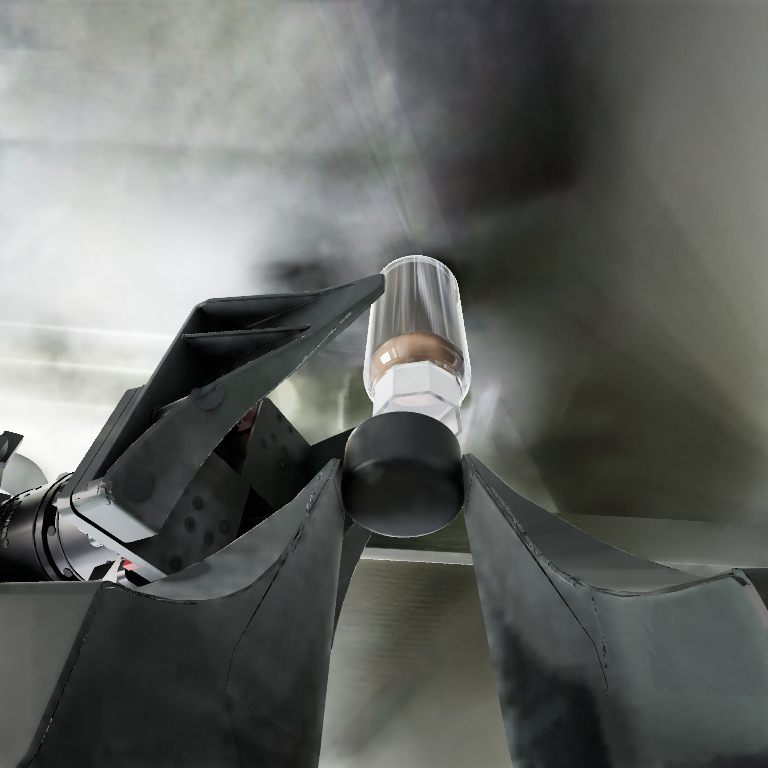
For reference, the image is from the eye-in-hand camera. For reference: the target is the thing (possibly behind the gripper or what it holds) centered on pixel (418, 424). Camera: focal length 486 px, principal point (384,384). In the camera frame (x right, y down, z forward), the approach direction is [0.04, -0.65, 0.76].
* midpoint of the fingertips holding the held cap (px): (400,451)
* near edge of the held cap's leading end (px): (402,410)
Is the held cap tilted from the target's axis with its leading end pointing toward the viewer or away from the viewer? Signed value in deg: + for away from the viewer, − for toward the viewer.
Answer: 3
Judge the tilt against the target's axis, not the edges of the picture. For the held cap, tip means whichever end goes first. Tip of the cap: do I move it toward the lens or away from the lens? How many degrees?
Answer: Toward the lens, 3°
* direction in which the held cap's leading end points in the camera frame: [0.05, -0.61, 0.79]
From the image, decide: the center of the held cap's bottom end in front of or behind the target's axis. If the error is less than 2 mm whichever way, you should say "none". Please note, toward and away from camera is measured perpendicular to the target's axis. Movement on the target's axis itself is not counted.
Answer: none
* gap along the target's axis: 13.4 mm
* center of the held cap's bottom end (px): (402,453)
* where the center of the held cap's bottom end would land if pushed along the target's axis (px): (403,424)
